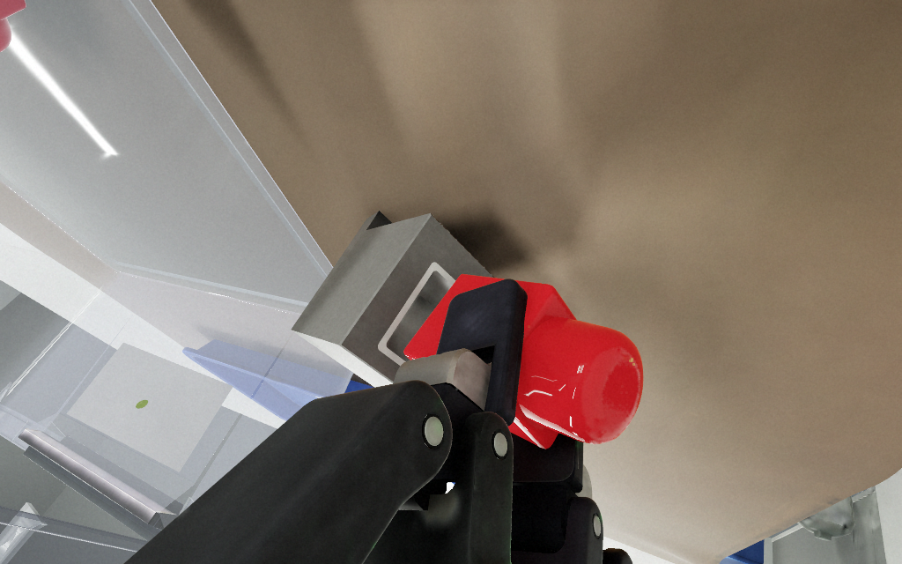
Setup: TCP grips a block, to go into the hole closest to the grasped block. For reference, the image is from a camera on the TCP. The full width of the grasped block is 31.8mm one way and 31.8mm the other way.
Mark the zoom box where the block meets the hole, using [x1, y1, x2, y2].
[270, 150, 650, 530]
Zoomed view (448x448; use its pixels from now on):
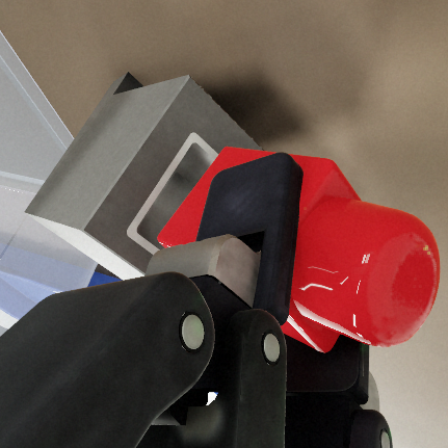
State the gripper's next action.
Tilt the block's tail end 5 deg up in the image and 4 deg toward the camera, pivoting on its leading end. Roll it 4 deg counterclockwise, as seen from its tail end. Move the block 1.8 mm up in the image and 3.7 mm away from the camera. Then slide it straight in.
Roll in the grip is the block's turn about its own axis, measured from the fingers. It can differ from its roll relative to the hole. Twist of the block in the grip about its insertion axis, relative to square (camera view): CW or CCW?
CW
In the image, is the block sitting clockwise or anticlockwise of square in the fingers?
clockwise
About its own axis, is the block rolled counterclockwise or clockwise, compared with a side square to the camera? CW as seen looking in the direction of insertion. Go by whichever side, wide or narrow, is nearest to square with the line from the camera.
Clockwise
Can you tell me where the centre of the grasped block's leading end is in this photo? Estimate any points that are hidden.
[225, 225]
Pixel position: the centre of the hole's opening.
[202, 215]
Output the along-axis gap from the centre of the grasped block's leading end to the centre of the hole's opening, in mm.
17.7 mm
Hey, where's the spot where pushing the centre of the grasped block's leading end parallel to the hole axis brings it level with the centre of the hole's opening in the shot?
[191, 219]
